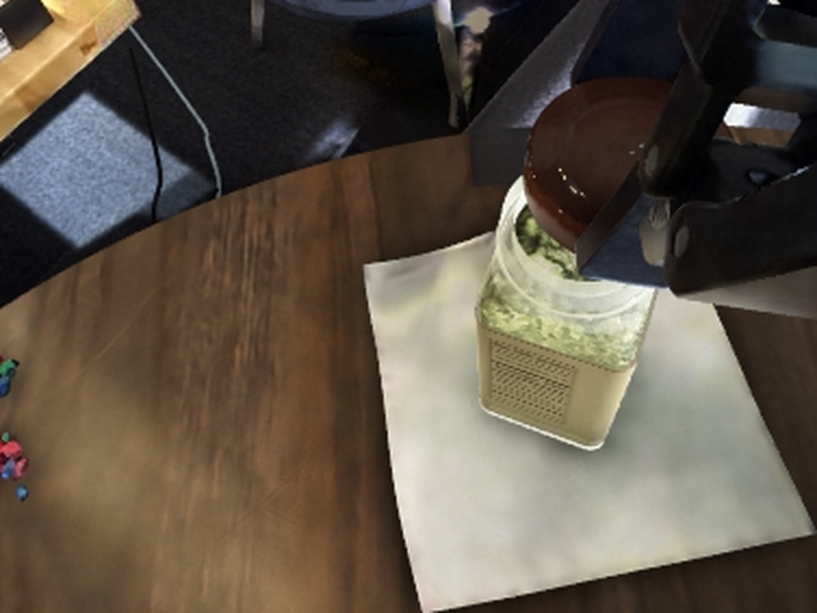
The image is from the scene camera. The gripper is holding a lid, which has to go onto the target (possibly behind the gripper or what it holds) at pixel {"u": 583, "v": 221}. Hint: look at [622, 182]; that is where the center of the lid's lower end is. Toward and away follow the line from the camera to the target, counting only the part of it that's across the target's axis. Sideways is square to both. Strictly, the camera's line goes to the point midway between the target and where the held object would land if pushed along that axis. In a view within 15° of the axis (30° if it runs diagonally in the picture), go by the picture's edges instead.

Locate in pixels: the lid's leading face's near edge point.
[604, 266]
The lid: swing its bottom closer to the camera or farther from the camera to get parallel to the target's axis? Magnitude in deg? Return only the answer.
1° closer
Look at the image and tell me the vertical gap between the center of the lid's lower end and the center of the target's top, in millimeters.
5
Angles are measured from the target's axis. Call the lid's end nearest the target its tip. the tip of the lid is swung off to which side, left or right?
left
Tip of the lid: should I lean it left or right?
Right.
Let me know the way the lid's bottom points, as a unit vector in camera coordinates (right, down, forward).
[0.14, 0.50, 0.85]
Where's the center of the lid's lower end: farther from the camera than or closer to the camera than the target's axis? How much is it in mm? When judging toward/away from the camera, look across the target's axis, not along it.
9 mm farther
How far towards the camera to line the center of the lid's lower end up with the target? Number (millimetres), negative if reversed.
9
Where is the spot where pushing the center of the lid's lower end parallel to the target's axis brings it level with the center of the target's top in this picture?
[619, 194]
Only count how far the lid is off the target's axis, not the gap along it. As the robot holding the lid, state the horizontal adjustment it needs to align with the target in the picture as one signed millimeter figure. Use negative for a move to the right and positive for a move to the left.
+7 mm
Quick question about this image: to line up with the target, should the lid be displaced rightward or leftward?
It should be displaced leftward.
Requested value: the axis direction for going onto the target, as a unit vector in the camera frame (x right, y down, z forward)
[0.17, 0.53, 0.83]
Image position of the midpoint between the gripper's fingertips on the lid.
[615, 181]
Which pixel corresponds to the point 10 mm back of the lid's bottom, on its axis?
[630, 158]
